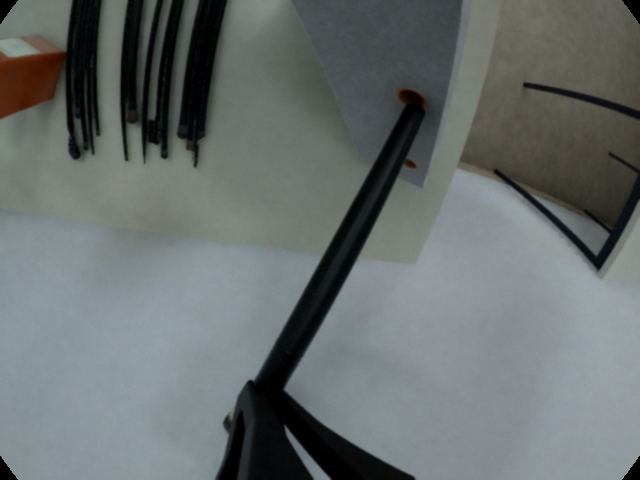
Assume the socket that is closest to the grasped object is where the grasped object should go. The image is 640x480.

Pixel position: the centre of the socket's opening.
x=411, y=99

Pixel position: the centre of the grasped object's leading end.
x=416, y=108

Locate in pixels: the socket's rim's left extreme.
x=398, y=92

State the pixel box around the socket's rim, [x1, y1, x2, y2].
[398, 89, 424, 108]

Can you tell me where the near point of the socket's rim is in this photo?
x=414, y=91

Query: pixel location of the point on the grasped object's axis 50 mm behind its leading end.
x=365, y=210

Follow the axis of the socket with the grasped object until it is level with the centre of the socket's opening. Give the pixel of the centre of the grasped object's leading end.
x=417, y=106

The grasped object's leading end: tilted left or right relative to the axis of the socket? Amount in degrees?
Right, 0.7 degrees

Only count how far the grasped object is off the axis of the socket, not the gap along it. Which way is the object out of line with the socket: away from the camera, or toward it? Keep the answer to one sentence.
It is out of line away from the camera.
